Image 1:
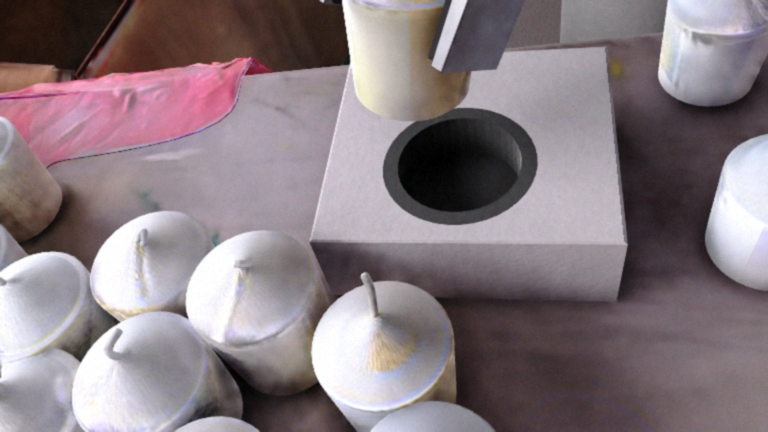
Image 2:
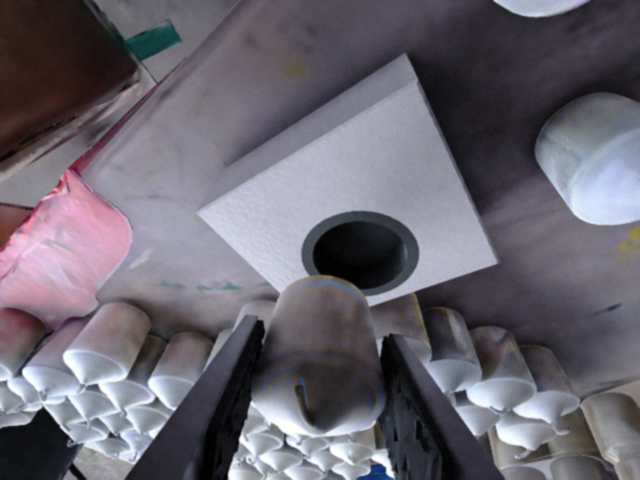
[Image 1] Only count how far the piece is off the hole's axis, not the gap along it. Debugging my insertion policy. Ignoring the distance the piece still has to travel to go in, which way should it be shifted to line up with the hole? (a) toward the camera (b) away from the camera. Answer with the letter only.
a

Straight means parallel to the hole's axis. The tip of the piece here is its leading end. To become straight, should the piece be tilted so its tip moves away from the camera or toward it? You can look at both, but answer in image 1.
It should be tilted so its tip moves away from the camera.

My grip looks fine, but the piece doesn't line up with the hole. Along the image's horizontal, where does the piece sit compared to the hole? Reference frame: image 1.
To the left of it.

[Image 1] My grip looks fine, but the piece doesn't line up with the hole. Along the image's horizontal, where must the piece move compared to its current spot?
To the right of it.

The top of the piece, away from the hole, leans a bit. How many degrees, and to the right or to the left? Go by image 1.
7° to the right

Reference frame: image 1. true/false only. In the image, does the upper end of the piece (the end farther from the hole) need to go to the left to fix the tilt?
true
